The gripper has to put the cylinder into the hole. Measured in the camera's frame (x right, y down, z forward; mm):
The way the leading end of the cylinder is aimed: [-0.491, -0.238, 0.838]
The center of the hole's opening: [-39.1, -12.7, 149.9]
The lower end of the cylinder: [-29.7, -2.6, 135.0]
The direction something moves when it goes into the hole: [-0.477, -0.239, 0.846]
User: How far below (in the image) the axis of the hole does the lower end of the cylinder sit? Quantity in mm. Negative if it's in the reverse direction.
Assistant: 6

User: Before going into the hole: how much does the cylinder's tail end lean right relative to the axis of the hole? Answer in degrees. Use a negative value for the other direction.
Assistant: 1

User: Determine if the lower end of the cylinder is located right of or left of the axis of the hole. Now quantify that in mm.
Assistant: 0 mm
